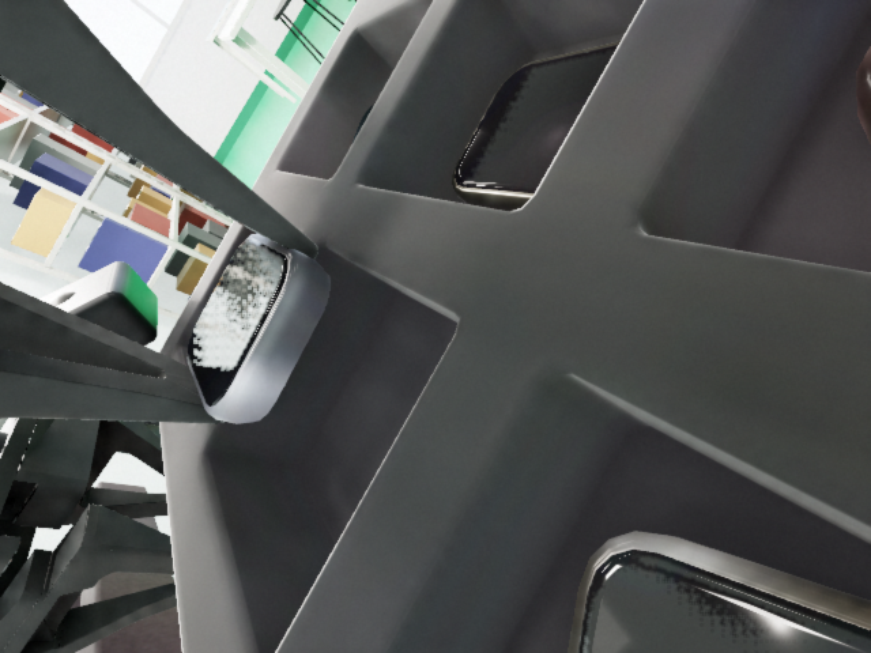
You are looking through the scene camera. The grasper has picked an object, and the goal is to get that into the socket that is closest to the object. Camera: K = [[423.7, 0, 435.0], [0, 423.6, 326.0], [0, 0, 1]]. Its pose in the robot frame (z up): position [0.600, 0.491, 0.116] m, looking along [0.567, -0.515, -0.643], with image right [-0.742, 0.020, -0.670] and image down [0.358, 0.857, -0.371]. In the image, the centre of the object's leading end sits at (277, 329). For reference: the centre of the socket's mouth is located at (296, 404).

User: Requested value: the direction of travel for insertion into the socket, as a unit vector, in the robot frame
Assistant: [0.00, 0.00, -1.00]
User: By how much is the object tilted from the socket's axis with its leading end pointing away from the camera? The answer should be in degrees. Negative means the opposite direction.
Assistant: 0
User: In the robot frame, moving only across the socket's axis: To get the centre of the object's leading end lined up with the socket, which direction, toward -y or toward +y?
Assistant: +y
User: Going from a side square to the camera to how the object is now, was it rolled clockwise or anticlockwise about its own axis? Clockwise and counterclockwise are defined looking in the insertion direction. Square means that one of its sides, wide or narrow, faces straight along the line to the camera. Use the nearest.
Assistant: clockwise
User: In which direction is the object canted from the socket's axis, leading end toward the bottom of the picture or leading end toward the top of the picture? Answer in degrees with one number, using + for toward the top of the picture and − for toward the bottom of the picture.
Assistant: 0
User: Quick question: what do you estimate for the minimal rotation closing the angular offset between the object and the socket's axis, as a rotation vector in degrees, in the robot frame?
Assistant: [1, 0, 0]
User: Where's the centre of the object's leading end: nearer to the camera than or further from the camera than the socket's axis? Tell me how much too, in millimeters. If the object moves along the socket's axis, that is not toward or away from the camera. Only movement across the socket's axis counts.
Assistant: 21.2 mm further
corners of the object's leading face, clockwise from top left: (283, 254), (344, 286), (267, 431), (227, 360)
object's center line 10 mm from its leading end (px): (236, 313)
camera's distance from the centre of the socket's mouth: 8.8 cm
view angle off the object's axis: 68°
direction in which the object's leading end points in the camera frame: [0.67, 0.36, 0.65]
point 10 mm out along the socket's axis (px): (247, 389)
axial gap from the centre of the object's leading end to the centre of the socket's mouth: 0.9 mm
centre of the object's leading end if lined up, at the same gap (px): (292, 402)
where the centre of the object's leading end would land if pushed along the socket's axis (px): (280, 330)
